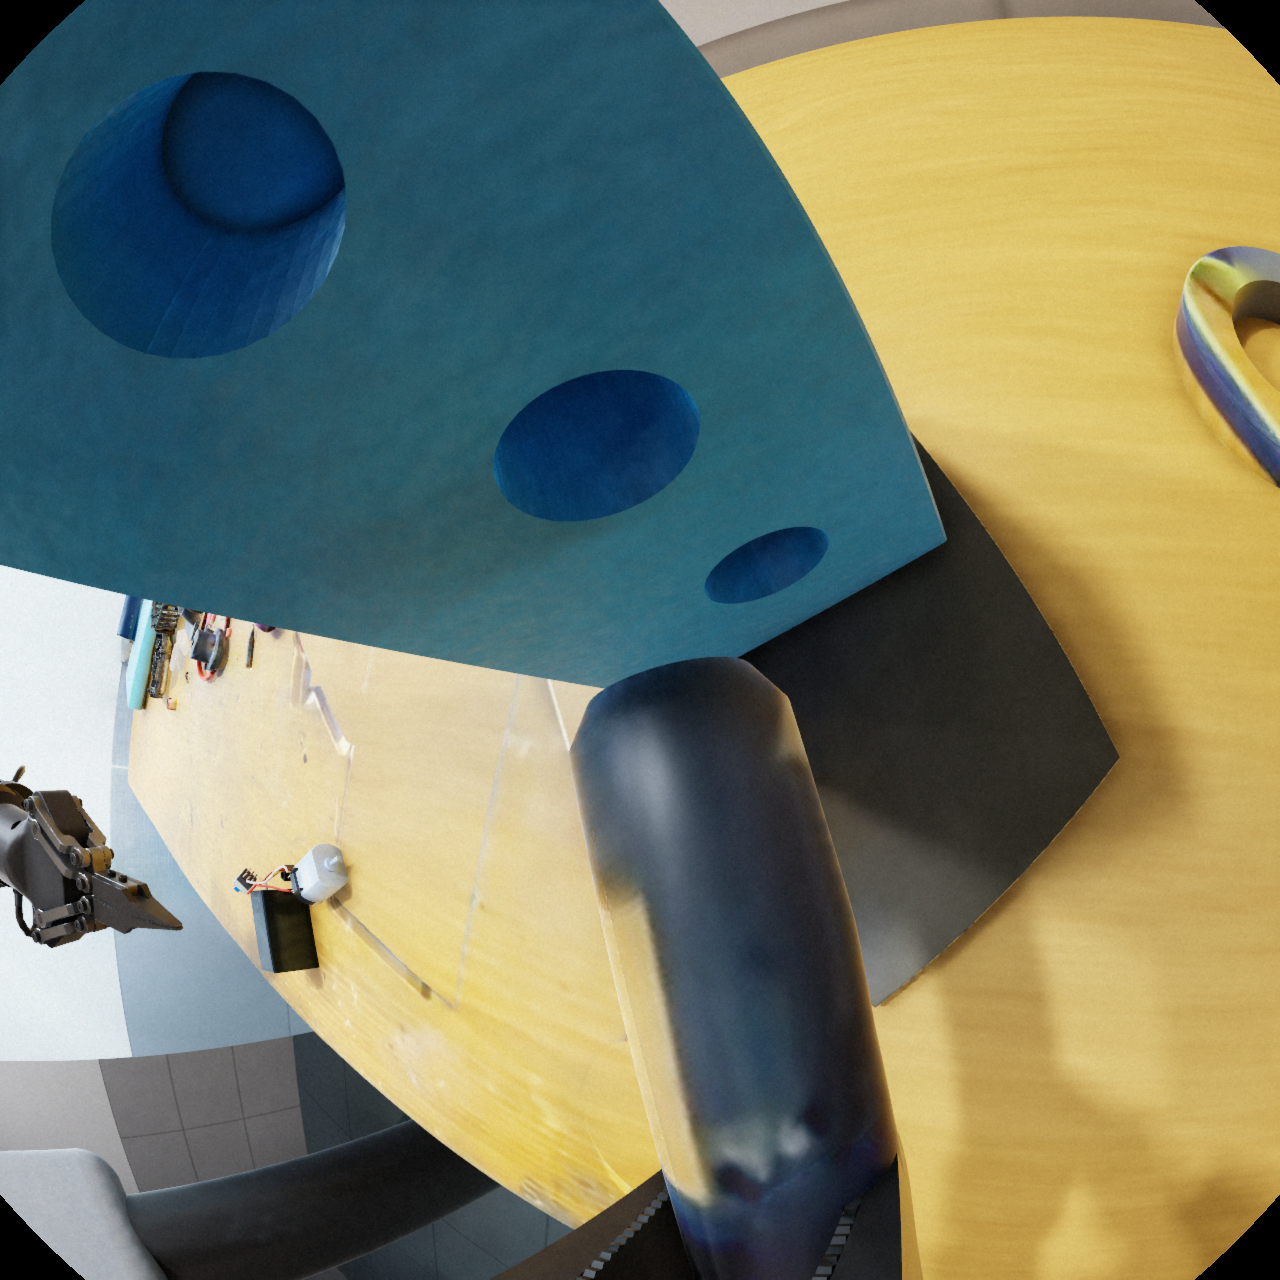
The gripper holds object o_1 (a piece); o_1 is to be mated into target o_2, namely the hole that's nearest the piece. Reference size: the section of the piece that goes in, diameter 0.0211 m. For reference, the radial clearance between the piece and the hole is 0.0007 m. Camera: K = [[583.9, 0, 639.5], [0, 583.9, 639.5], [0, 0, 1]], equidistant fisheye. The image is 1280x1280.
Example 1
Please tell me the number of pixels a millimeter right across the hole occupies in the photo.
9.6
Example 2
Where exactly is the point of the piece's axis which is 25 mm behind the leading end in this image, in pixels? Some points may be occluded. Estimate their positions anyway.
(735, 958)
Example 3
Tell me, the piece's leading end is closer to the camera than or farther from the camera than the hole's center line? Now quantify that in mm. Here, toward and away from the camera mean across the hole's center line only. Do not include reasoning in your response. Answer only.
6 mm farther
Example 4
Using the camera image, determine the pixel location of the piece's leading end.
(670, 692)
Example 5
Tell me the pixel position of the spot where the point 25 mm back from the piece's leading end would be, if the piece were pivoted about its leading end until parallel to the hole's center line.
(758, 951)
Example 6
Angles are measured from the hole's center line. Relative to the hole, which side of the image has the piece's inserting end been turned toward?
Right
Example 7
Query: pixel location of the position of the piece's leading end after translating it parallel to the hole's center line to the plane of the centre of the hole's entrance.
(600, 488)
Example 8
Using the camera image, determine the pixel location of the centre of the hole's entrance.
(600, 454)
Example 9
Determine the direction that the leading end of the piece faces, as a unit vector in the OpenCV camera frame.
[-0.21, -0.89, 0.39]
